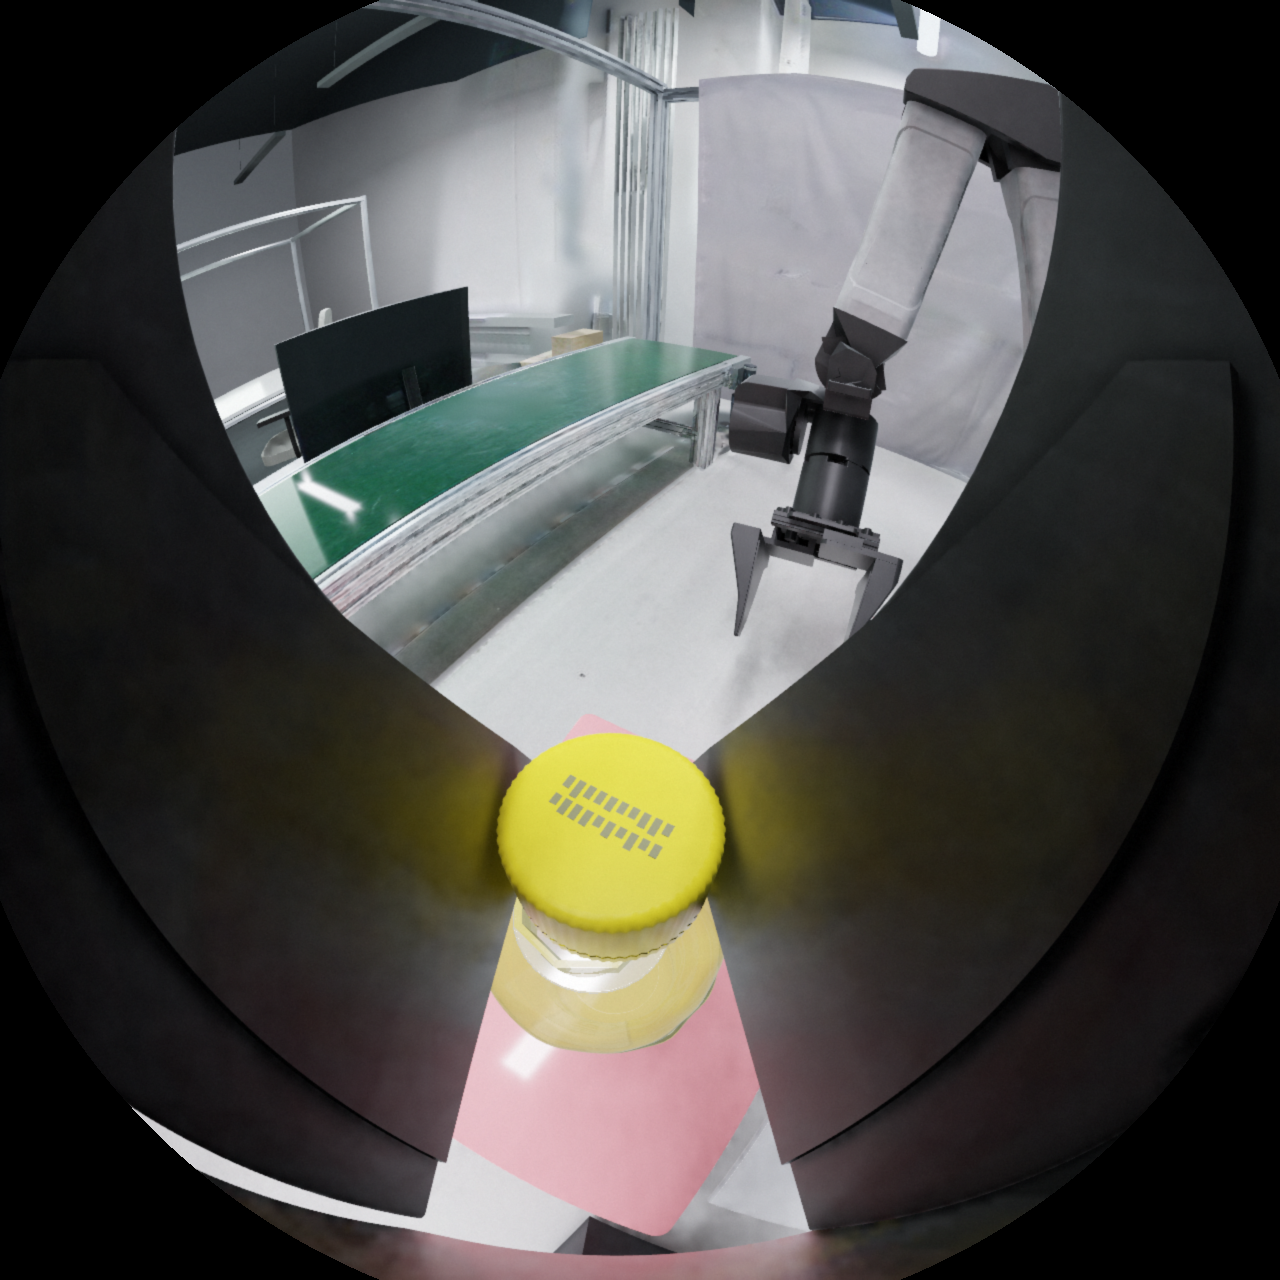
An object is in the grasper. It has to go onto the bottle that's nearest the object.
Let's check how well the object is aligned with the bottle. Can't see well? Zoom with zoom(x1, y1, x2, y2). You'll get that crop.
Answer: zoom(460, 680, 820, 1040)
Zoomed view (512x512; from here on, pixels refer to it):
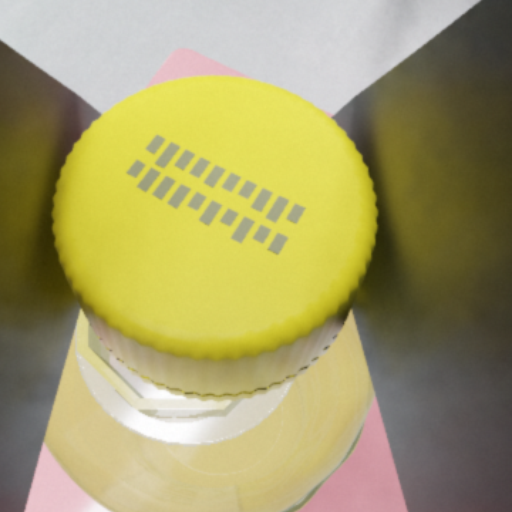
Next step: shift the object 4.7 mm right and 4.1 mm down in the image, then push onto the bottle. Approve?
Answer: Not yet. That move goes the wrong way. Swing the object's back end 6° down in the image, pivoting on its lower end. Move the object 4.7 mm left and 4.1 mm down in the image. Then guide it straight on.
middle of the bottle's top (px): (177, 312)
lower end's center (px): (216, 272)
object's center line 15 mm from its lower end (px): (214, 217)
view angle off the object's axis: 22°
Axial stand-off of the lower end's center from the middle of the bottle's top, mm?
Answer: Unclear from nearly end-on: probably 0 to 7 mm. A side view would help.
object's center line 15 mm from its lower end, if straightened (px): (212, 232)
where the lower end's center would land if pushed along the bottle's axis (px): (217, 282)
